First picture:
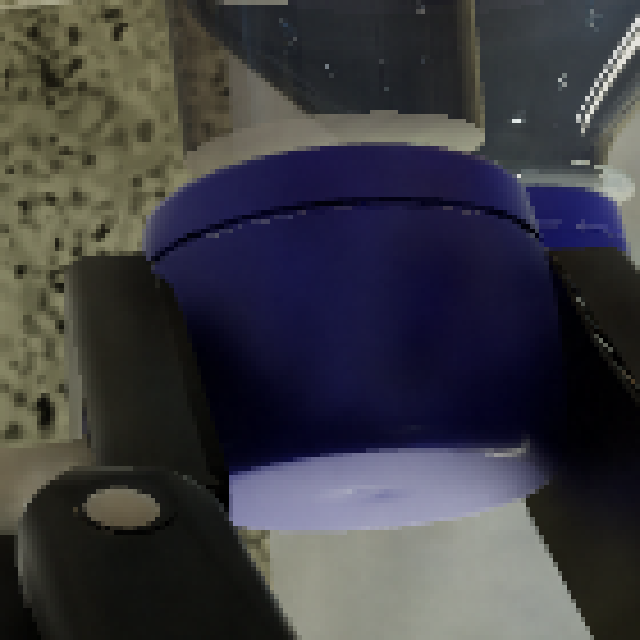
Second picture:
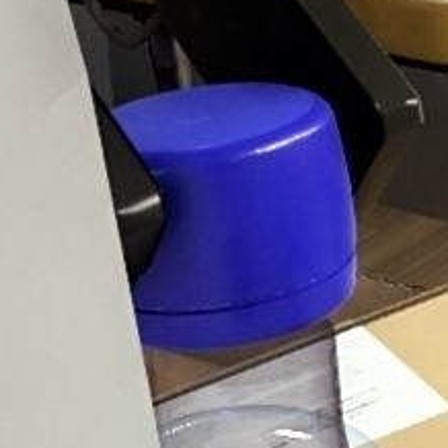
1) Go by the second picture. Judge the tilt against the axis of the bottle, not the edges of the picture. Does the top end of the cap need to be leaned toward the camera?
Yes
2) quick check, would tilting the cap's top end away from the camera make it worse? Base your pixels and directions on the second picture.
yes
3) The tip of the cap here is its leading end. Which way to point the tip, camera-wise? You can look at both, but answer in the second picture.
Away from the camera.
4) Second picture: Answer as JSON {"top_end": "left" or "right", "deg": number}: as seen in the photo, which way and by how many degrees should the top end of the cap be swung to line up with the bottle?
{"top_end": "right", "deg": 5}
